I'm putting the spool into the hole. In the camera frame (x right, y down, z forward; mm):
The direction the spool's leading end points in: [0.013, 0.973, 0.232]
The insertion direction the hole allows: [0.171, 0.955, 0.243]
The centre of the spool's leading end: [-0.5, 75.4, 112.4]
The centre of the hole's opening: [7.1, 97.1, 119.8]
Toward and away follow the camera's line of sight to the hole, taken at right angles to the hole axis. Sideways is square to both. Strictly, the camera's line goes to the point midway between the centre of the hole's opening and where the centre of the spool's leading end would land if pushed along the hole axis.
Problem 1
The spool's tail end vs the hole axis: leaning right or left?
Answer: right

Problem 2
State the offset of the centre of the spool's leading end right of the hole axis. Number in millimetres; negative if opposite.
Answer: -3.9

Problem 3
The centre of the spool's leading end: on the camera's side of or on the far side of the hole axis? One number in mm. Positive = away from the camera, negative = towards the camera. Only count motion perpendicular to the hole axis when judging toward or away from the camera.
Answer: -1.2
